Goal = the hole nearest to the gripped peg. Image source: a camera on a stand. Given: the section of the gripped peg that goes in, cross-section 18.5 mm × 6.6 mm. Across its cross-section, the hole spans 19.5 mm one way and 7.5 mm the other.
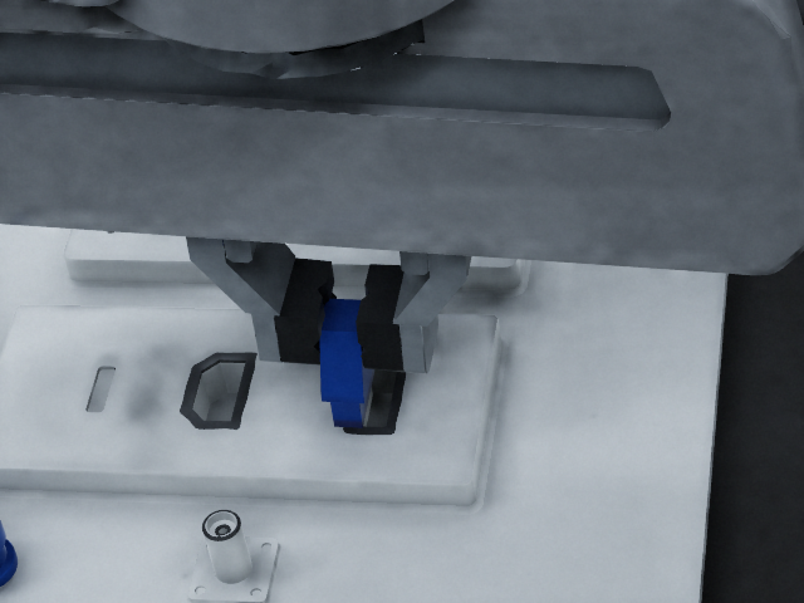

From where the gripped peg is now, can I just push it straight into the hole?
Not yet. Tilt the gripped peg's top 2° to the left, pivoting on its leading end. Move the gripped peg 4.9 mm to the right and 0.7 mm away from the viewer. Then slide it straight in.
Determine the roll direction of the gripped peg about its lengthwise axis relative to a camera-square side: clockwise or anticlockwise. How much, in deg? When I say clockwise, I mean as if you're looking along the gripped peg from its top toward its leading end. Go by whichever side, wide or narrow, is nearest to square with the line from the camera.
Clockwise, 15°
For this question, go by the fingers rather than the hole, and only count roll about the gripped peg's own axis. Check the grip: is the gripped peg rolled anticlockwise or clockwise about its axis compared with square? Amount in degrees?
Anticlockwise, 2°
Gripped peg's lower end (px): (354, 396)
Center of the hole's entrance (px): (376, 394)
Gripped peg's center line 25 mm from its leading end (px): (343, 319)
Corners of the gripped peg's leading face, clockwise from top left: (346, 366), (375, 367), (363, 428), (334, 426)
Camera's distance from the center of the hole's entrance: 57.3 cm
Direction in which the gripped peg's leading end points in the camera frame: [0.08, 0.70, 0.71]
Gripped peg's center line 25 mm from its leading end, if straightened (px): (339, 321)
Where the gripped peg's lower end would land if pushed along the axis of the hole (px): (355, 400)
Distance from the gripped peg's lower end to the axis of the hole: 4.9 mm
